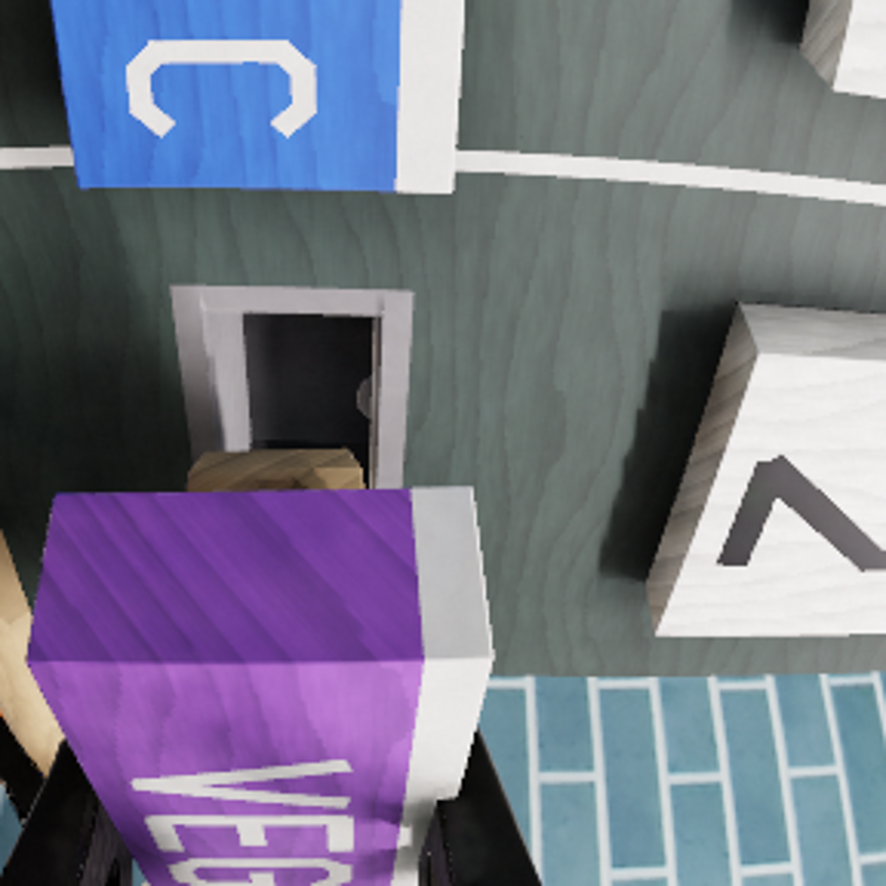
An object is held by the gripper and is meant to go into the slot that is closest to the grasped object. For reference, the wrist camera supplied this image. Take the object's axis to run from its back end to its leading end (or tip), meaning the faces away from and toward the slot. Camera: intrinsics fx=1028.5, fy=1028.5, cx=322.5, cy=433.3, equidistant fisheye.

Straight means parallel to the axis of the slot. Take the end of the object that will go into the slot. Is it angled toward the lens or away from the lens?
Toward the lens
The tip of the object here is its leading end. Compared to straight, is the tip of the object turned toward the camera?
Yes
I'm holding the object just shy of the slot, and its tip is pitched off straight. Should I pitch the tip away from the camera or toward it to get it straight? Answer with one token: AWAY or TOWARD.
AWAY
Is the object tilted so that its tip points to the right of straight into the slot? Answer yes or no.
no
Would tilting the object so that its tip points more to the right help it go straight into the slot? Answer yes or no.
yes
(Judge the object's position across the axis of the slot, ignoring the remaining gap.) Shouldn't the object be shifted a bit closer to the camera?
Yes
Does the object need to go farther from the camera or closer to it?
Closer to the camera, by 2 mm.
